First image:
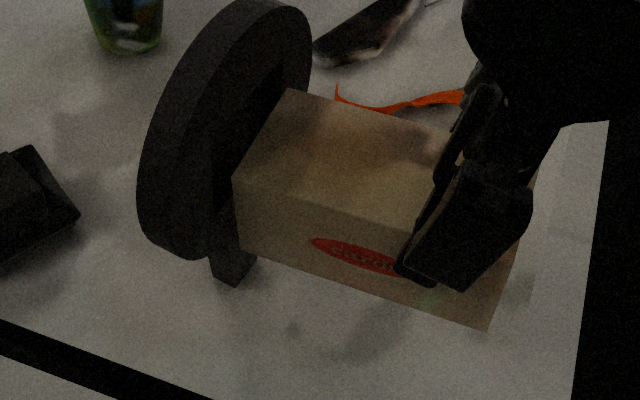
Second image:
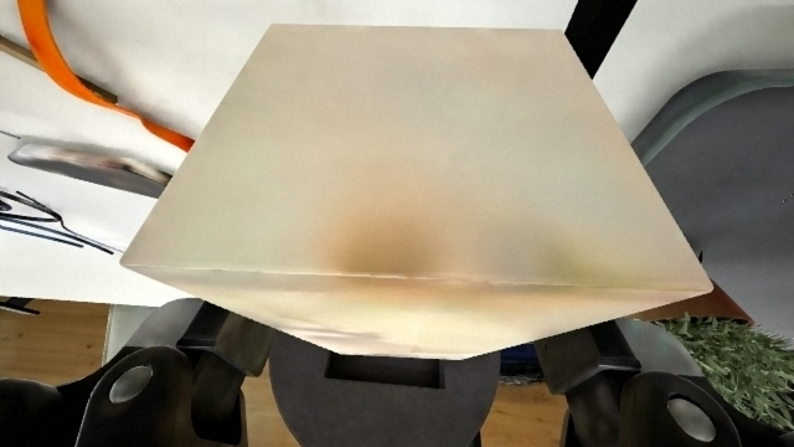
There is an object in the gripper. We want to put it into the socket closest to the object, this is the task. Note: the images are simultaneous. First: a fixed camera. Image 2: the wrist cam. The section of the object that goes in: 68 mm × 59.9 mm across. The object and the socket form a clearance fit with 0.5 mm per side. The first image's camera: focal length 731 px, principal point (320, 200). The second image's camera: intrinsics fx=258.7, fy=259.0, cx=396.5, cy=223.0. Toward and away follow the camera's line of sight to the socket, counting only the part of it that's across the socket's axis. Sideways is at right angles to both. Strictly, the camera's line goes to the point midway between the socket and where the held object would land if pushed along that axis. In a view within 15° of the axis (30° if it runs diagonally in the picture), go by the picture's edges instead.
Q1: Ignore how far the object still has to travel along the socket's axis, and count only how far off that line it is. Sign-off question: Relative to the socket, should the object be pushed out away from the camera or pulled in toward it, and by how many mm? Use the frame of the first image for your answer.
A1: In toward the camera, 6.3 mm
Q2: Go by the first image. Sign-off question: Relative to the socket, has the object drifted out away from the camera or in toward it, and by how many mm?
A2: Out away from the camera, 6.3 mm
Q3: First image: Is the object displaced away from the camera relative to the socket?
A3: Yes
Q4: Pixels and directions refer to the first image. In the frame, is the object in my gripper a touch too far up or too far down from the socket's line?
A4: down
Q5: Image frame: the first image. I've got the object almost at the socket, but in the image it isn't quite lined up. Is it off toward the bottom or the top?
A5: bottom
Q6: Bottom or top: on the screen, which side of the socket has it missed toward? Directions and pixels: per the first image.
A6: bottom
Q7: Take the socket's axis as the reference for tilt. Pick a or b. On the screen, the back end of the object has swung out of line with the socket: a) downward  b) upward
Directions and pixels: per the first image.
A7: b
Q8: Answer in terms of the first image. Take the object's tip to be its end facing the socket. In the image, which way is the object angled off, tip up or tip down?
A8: Tip down
